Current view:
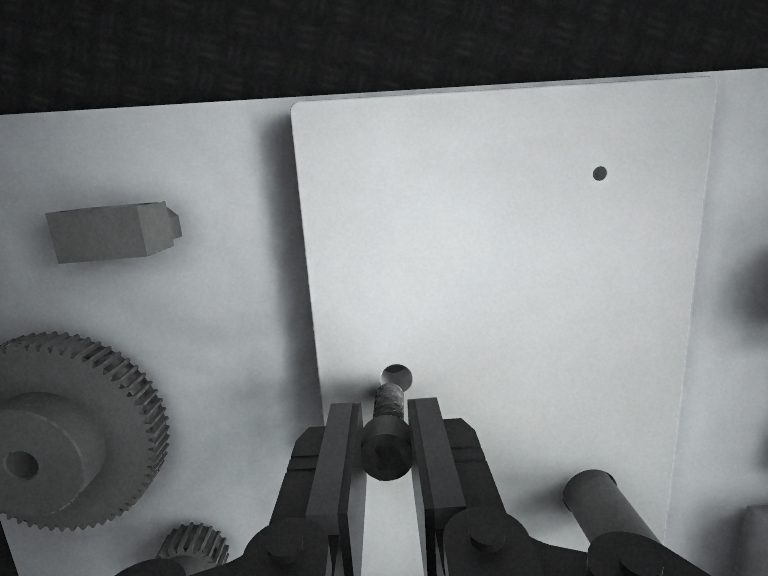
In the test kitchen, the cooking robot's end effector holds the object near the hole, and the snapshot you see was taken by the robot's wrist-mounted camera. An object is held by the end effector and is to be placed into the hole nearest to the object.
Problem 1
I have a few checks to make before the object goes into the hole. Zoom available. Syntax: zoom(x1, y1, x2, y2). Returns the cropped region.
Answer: zoom(330, 350, 460, 480)
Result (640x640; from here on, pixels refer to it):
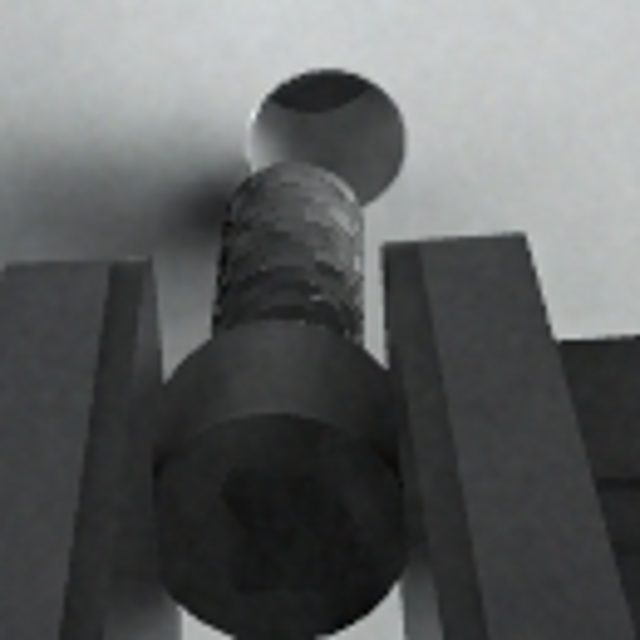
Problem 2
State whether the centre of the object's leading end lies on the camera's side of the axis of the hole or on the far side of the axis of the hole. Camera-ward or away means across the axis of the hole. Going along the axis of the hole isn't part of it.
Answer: far side
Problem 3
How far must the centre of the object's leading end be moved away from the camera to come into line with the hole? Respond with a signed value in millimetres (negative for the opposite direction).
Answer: -4
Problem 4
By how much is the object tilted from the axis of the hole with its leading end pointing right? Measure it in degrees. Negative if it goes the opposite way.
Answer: 4.2
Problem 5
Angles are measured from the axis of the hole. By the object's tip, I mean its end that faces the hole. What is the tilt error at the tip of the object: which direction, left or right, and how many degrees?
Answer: Right, 4.2°
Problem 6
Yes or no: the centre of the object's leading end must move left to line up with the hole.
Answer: no
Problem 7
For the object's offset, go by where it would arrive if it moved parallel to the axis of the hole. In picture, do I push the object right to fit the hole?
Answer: Yes
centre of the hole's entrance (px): (326, 144)
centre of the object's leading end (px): (293, 223)
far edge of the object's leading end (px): (300, 285)
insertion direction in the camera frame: [-0.03, -0.25, 0.97]
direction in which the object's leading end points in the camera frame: [0.04, -0.27, 0.96]
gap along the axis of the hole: 2 mm
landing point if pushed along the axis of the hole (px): (291, 207)
